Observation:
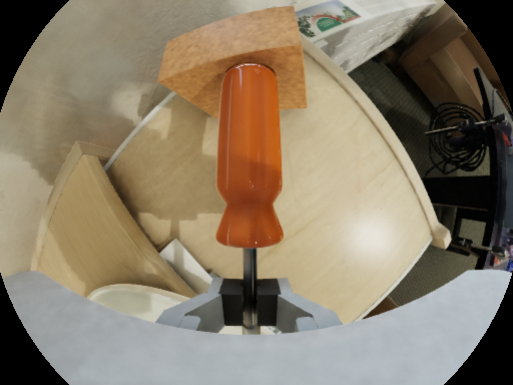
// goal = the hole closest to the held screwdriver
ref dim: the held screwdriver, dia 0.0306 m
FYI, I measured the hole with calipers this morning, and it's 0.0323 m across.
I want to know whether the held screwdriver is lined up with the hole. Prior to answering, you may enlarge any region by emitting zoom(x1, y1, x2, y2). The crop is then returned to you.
zoom(110, 20, 400, 310)
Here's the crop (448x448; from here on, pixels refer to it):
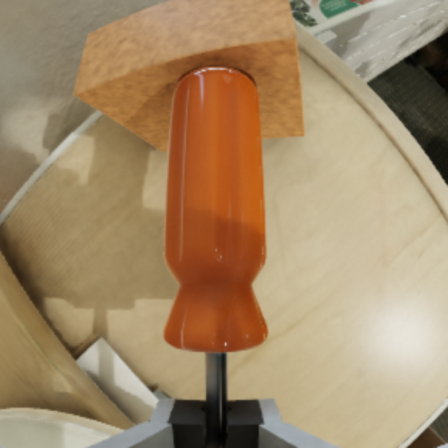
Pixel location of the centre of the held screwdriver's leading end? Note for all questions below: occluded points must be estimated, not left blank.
(215, 89)
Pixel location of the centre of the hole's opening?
(215, 89)
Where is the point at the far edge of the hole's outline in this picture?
(215, 108)
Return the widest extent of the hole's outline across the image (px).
83
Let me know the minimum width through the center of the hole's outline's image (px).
44
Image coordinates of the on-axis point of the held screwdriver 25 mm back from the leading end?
(215, 144)
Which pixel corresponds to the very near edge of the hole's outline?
(215, 64)
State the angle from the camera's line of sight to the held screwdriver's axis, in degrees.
48.2
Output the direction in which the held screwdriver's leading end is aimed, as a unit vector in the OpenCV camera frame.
[-0.01, -0.99, 0.11]
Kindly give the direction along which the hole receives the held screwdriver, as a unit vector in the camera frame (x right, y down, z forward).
[-0.02, -1.00, -0.03]
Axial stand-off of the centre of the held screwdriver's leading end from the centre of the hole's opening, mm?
4.2 mm
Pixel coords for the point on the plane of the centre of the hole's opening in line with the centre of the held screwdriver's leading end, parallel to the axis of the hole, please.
(215, 80)
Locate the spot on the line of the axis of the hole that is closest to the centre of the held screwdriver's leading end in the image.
(215, 97)
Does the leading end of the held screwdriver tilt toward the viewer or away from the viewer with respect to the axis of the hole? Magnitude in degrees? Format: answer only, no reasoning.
7.8 degrees away
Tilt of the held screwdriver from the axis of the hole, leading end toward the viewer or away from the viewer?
Away
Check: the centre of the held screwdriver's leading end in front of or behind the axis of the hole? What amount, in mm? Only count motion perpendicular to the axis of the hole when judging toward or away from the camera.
6.3 mm in front
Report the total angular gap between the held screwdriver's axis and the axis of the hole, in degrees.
7.8
